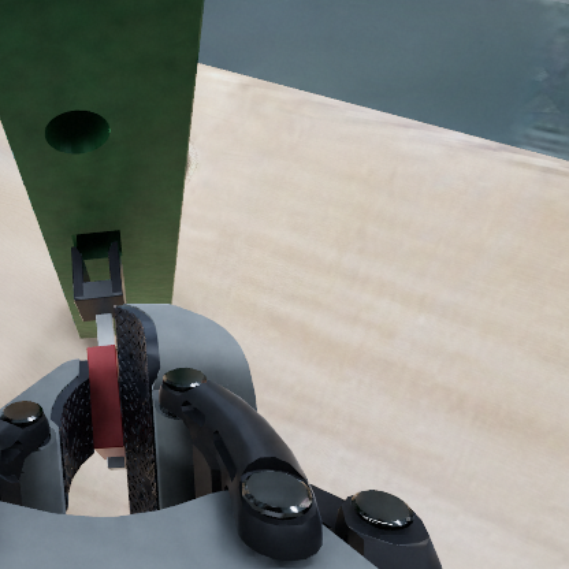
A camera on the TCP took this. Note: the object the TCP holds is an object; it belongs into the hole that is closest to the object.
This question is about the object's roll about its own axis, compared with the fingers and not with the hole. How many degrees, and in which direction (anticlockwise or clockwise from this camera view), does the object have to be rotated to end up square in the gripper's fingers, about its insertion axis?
5°, clockwise

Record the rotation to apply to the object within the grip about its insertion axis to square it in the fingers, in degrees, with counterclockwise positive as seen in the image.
-5°

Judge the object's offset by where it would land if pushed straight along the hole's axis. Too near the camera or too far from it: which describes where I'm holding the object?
Too near the camera.
